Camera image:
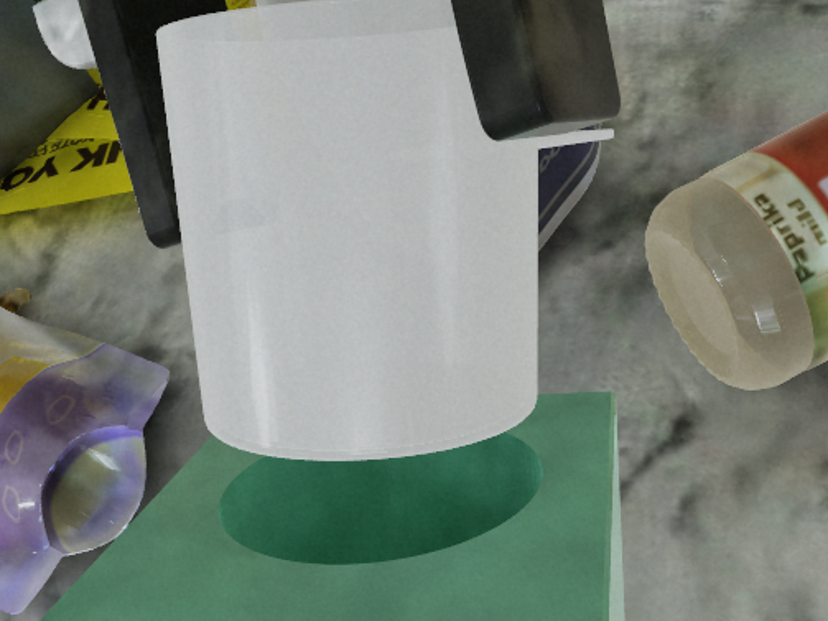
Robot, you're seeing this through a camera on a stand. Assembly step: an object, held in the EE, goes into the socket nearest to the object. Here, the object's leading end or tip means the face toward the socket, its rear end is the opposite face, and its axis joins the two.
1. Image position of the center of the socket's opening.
(378, 481)

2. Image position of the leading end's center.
(370, 410)

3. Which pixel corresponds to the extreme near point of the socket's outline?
(389, 560)

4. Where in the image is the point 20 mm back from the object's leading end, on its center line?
(361, 262)

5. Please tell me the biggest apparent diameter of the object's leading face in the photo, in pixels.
332

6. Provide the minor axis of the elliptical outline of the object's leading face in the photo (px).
91

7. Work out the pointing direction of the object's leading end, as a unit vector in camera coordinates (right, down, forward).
[0.07, 0.95, 0.31]

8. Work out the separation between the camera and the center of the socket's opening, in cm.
14.4 cm

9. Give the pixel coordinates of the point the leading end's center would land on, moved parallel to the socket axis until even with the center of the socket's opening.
(381, 486)

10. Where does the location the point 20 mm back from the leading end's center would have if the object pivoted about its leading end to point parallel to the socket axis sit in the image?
(350, 265)

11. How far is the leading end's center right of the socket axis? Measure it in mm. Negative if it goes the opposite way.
0

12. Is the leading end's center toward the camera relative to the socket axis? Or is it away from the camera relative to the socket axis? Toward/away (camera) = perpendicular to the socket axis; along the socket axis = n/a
toward

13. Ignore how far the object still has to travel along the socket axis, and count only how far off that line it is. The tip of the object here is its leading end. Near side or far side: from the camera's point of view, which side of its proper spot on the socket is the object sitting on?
Near side

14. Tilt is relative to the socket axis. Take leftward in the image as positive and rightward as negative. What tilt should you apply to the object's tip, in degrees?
-4°

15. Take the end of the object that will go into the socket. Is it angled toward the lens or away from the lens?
Toward the lens

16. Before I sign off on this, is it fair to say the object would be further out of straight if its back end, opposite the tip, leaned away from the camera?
Yes

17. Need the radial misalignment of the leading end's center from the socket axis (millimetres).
2
